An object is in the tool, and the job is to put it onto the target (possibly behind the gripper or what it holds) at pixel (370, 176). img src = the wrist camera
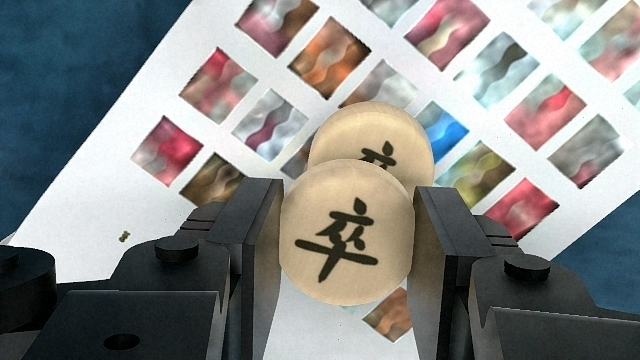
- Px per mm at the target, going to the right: 5.1
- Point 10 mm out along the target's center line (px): (370, 199)
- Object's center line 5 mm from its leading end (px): (346, 232)
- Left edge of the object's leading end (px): (278, 220)

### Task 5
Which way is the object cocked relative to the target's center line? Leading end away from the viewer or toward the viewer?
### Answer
Away

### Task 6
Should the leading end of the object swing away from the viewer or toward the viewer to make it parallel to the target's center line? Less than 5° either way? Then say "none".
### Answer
Toward

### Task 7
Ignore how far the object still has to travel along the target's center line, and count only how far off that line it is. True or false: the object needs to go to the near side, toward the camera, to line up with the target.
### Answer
True
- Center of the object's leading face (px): (346, 222)
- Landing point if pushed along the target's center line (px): (348, 194)
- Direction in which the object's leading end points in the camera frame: [0.04, -0.28, 0.96]
